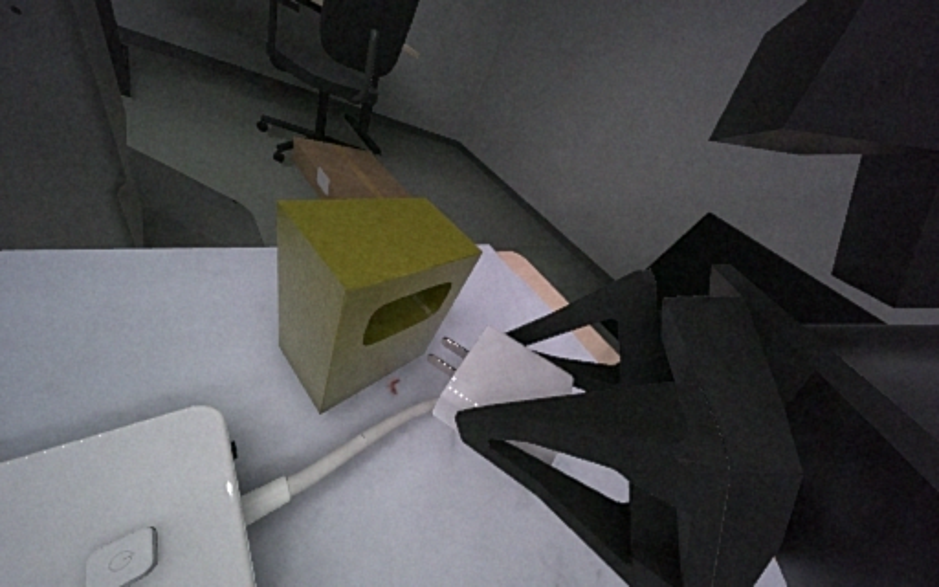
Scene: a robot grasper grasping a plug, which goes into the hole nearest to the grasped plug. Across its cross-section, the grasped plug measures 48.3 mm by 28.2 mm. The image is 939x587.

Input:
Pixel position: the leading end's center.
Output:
(434, 347)

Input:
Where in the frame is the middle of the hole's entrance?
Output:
(411, 312)

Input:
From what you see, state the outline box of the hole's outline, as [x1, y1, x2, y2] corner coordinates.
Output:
[362, 282, 451, 345]

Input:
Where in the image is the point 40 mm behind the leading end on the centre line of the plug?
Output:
(505, 393)

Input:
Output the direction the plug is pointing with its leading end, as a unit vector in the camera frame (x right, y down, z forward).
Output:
[-0.84, -0.51, 0.16]

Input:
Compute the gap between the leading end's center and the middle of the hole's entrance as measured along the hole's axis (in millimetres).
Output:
21.2 mm

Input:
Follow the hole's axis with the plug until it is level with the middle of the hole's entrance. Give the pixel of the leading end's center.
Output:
(409, 316)

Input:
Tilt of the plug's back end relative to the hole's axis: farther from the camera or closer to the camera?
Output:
Farther

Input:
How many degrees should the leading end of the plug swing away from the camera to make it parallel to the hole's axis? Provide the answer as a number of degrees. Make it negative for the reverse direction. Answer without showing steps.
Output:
5

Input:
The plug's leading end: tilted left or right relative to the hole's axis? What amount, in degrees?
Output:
Left, 16 degrees

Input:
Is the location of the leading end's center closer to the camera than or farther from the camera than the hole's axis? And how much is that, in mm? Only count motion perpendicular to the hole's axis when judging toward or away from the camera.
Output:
Can't tell exactly from this view: somewhere between 1.0 mm farther and 11.0 mm farther. I'd look again from closer, or from another side.

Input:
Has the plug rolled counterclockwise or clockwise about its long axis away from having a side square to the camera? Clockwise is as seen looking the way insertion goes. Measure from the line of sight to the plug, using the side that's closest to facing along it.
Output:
Clockwise

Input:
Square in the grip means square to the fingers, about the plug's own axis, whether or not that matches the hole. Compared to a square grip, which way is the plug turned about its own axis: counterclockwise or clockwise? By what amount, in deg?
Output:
Counterclockwise, 8 degrees

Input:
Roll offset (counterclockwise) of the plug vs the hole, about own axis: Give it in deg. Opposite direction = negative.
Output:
6
